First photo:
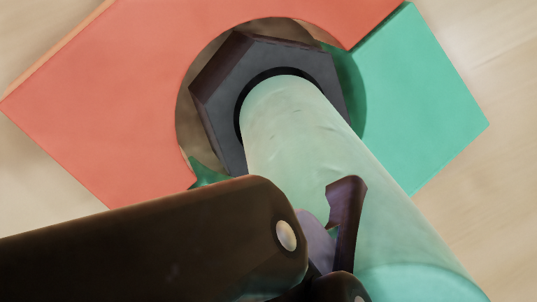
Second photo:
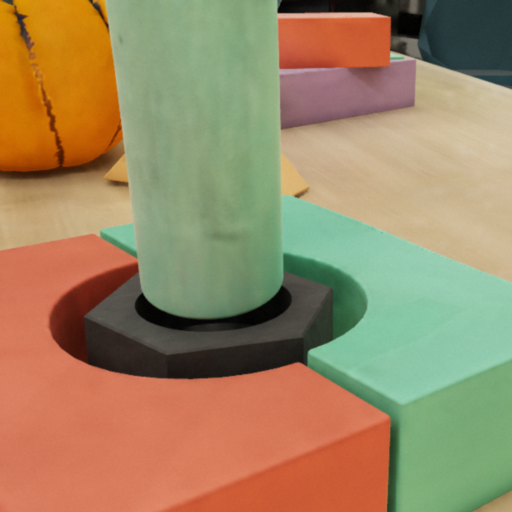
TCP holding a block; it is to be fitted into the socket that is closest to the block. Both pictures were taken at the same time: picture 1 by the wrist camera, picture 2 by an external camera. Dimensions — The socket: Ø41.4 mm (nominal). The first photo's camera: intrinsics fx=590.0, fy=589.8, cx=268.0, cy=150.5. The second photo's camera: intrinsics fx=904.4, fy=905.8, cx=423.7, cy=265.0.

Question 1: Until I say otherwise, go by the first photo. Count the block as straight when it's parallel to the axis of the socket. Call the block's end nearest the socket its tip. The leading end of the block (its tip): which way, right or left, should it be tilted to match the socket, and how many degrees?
Left, 12°
